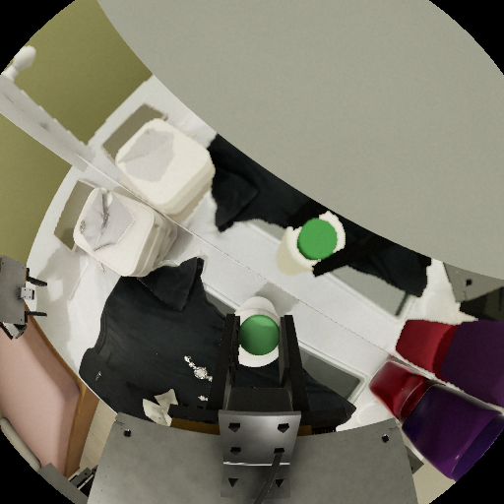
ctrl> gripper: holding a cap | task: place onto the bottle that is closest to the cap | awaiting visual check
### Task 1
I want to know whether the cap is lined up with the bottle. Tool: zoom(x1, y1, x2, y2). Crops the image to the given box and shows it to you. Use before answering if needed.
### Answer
zoom(230, 260, 330, 360)
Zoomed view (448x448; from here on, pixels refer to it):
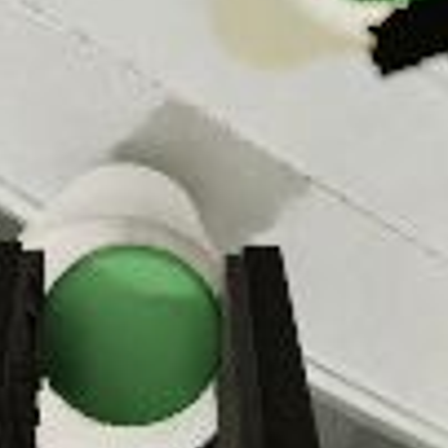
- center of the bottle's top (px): [107, 372]
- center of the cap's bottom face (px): [129, 320]
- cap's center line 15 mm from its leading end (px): [129, 330]
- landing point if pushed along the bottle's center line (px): [129, 300]

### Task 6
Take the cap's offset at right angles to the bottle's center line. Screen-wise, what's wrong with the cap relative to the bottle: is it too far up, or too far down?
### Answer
It's too far up on the screen.
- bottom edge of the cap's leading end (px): [129, 399]
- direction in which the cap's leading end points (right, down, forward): [0.03, 0.25, 0.97]
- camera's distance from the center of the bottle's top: 21.0 cm

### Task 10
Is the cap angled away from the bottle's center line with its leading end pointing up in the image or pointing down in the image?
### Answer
down

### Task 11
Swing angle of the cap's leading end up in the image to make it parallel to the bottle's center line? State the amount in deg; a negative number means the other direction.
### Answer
+6

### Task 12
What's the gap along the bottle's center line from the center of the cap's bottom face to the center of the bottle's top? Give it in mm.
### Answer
Hard to tell at this size: roughly 13 to 35 mm. A closer look would settle it.
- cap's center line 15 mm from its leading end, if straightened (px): [129, 339]
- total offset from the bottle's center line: 16.9 mm
